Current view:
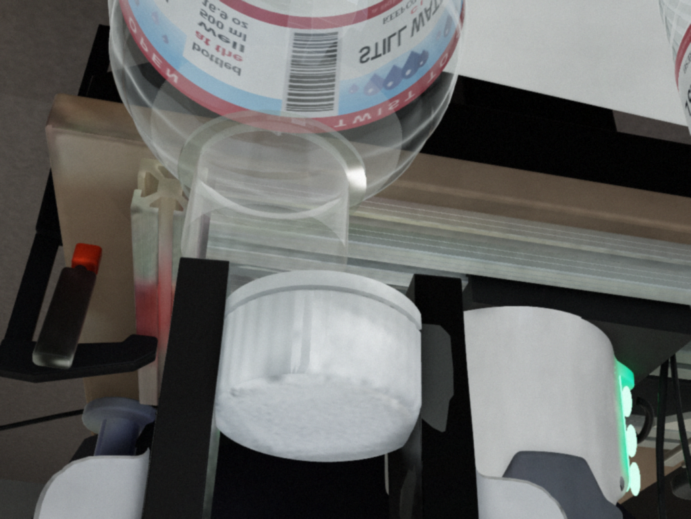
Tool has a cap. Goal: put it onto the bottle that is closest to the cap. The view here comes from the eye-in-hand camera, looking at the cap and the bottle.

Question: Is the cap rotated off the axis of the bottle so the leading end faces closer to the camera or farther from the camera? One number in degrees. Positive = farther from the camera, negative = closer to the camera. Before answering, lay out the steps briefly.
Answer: If it were straight, the cap would be seen about 61° from end-on
It's seen about 60° from end-on
Its rear end leans 61 - 60 = 1° closer to the camera, so its leading end points farther from the camera
=> 1
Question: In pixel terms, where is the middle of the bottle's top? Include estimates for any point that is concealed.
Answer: (272, 184)
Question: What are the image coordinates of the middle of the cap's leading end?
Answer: (321, 327)
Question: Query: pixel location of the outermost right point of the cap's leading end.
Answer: (422, 336)
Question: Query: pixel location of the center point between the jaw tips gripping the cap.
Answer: (317, 305)
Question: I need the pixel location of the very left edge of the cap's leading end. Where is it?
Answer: (219, 319)
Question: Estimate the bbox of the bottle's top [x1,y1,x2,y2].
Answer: [176, 116, 366, 239]
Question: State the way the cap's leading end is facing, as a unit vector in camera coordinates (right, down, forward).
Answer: [0.03, -0.82, 0.58]
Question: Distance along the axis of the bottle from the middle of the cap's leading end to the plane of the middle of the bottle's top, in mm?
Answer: 25.2 mm
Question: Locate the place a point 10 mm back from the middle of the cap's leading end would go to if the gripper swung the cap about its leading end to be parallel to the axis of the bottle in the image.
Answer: (317, 394)
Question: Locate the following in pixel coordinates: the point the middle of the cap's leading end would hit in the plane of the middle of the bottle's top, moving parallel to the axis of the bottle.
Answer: (330, 187)
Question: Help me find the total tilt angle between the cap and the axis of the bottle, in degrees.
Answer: 1 deg
